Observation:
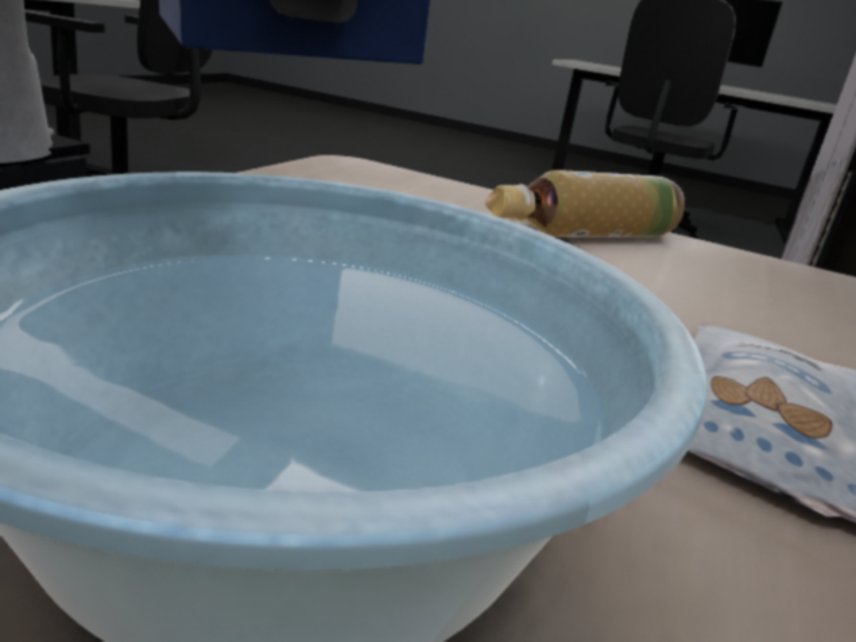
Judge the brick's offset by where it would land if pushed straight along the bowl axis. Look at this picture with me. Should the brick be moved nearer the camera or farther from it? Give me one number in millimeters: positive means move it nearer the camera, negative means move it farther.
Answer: +10.4 mm

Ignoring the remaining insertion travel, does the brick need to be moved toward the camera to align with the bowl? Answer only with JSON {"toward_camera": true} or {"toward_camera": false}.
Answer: {"toward_camera": true}

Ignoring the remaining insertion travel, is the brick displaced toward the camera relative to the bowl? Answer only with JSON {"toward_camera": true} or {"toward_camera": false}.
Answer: {"toward_camera": false}

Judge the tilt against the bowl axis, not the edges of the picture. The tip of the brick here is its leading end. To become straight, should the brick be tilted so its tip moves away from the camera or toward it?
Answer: It should be tilted so its tip moves toward the camera.

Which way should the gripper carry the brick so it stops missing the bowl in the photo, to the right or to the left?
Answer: It should carry it to the right.

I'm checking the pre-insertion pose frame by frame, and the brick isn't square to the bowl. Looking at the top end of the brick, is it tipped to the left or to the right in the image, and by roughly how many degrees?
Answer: To the left, about 2°
